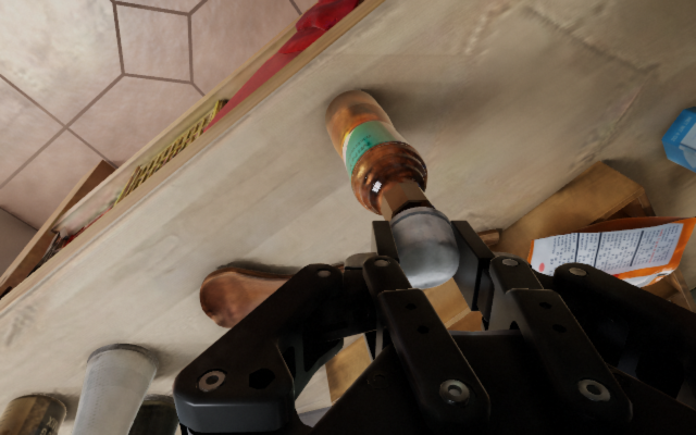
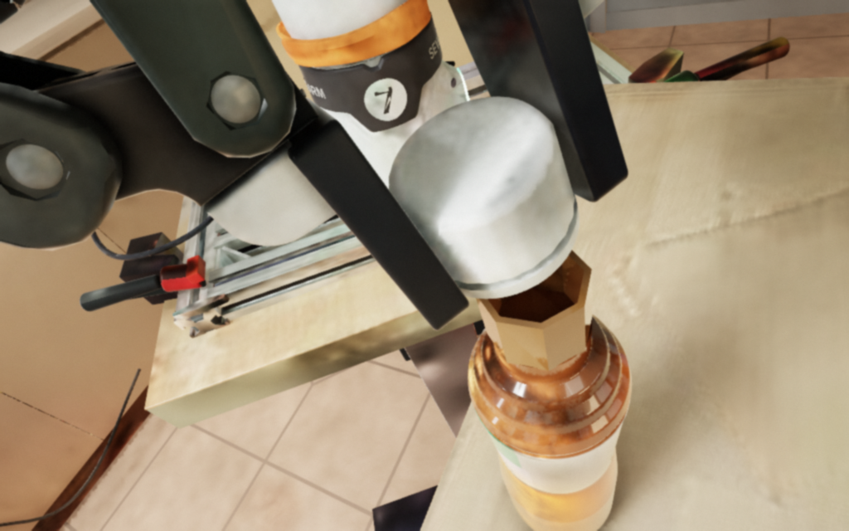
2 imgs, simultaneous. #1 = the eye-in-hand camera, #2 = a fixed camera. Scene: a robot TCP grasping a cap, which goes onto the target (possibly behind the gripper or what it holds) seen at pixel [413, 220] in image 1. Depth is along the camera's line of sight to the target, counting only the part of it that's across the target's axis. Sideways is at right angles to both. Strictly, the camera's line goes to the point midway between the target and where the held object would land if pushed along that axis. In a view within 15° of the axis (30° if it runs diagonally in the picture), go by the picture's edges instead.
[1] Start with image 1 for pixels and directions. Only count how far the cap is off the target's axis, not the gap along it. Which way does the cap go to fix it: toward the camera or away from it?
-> Away from the camera, 5 mm.
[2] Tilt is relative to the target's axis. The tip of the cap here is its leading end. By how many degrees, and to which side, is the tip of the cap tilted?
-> 10° to the right
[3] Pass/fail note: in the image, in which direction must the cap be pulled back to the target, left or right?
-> Right
